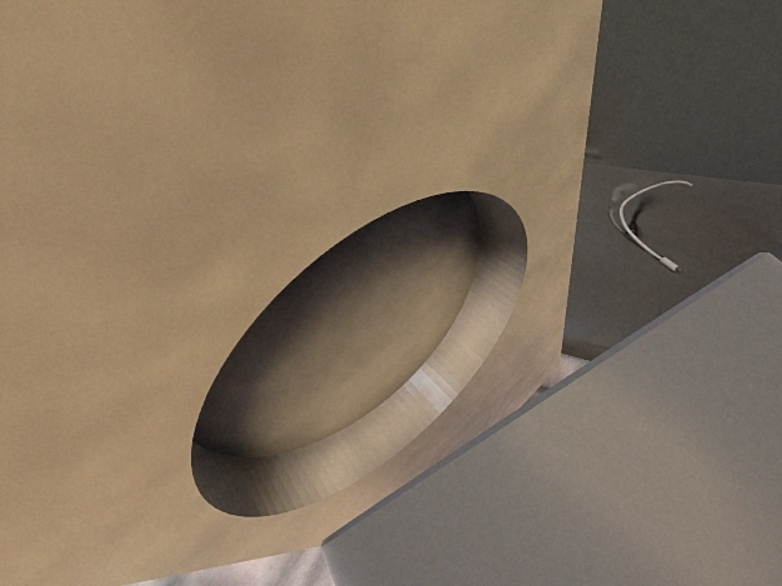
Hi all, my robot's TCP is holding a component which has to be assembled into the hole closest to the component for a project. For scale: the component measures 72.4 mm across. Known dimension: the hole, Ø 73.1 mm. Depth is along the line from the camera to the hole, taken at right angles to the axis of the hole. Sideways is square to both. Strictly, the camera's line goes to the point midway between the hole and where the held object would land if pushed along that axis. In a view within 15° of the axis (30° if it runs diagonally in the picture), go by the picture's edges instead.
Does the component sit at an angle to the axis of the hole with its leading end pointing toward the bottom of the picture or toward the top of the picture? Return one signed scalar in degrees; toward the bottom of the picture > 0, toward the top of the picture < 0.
-13
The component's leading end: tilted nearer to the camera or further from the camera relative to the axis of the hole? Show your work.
If it were straight, the component would be seen about 81° from end-on
It's seen about 90° from end-on
Its rear end leans 90 - 81 = 9° further from the camera, so its leading end points nearer to the camera
So: Nearer
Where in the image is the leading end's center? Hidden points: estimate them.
[527, 407]
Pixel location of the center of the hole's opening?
[401, 371]
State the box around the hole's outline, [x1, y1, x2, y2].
[191, 191, 527, 517]
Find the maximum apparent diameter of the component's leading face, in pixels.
532 px
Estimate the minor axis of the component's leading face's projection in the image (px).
5 px
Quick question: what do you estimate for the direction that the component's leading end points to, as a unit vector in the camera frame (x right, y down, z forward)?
[-0.49, -0.75, 0.44]
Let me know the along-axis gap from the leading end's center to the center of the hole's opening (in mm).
20.7 mm
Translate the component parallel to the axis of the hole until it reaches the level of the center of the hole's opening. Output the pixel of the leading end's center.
[440, 330]
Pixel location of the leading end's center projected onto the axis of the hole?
[481, 458]
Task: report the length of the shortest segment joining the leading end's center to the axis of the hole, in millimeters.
11.1 mm
